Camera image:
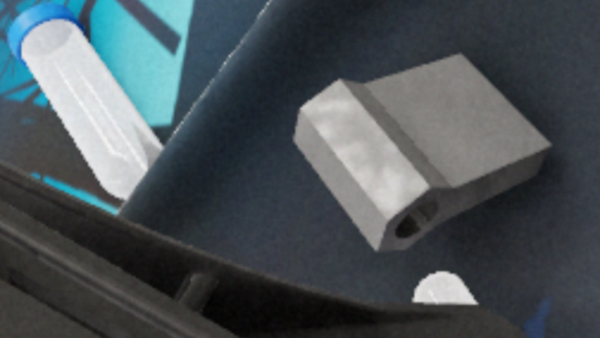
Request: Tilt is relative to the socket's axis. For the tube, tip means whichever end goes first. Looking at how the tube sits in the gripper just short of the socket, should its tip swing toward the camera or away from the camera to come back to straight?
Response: Its tip should swing 15.1° toward the camera.
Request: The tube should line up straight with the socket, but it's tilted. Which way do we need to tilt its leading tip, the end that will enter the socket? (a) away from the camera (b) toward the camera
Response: b
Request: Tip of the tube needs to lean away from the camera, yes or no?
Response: No
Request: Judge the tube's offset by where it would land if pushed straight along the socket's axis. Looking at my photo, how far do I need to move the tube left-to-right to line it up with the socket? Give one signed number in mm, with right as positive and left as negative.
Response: +6.8 mm
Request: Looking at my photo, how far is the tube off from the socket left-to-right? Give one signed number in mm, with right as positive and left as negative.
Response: -6.8 mm
